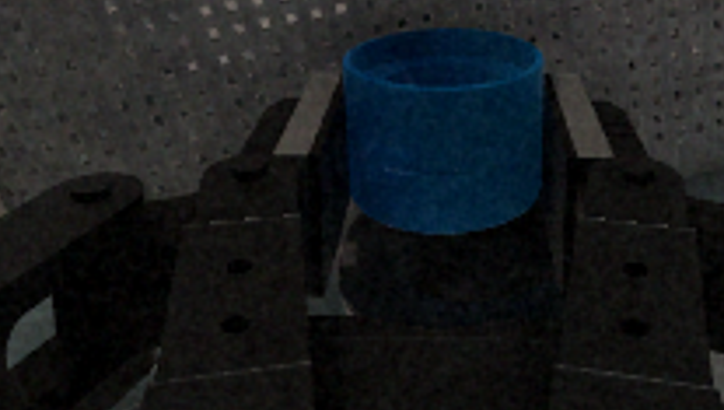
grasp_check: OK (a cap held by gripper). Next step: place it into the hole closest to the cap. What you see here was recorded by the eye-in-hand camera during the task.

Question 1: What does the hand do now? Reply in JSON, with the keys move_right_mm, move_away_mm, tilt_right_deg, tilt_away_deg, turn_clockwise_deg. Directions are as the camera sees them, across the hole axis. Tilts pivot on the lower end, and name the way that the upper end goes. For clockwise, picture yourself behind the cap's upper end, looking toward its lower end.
{"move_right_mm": 5.8, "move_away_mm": 3.6, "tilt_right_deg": -9, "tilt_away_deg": -9, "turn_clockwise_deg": 0}
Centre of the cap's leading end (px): [446, 190]
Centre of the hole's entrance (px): [488, 233]
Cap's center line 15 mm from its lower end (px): [445, 108]
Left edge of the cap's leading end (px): [350, 195]
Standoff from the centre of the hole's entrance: 1.3 cm
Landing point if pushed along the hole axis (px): [459, 252]
